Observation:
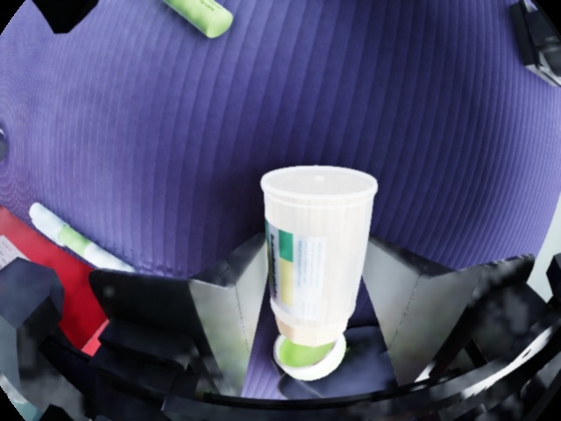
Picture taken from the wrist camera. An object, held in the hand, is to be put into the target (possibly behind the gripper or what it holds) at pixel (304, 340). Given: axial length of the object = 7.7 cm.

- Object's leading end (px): (311, 317)
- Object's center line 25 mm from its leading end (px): (314, 284)
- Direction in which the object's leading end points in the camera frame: [0.03, 0.92, 0.38]
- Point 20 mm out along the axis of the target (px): (290, 321)
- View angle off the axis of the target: 44°

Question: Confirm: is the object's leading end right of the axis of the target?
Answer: Yes

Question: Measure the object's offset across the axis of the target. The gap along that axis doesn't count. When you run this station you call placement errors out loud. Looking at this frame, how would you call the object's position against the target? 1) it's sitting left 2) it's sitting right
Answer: 2

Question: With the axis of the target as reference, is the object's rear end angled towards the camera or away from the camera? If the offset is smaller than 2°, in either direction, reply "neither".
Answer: Towards

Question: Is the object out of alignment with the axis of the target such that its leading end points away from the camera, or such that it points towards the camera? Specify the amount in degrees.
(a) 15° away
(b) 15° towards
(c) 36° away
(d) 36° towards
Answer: a

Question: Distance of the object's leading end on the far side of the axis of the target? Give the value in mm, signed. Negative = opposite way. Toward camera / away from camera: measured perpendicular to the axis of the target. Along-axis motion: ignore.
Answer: -8.5

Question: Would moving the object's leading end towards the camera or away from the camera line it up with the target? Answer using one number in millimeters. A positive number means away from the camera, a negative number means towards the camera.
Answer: 8.5

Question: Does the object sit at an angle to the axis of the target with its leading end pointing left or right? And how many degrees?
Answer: 23° left

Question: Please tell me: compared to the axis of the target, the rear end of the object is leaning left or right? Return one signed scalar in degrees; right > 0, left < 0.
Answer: 23
